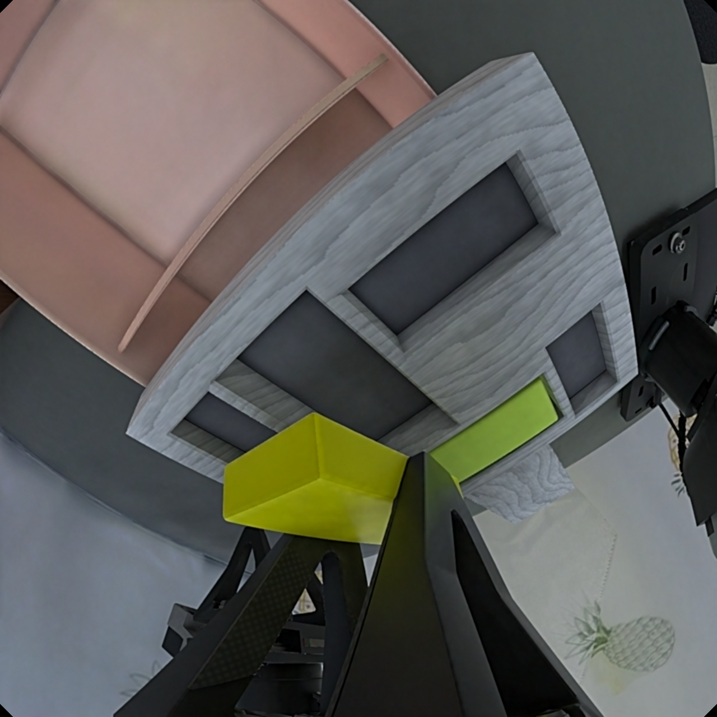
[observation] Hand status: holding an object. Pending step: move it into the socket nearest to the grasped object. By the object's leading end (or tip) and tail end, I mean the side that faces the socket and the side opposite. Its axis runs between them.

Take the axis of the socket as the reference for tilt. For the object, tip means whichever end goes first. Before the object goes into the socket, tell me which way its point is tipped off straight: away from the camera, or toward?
Toward
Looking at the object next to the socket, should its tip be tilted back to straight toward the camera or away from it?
Its tip should be tilted back away from the camera.
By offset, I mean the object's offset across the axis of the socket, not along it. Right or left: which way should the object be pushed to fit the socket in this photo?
It should be pushed to the right.
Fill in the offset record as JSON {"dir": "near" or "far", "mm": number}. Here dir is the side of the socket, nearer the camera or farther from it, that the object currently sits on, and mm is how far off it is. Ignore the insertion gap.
{"dir": "far", "mm": 9.7}
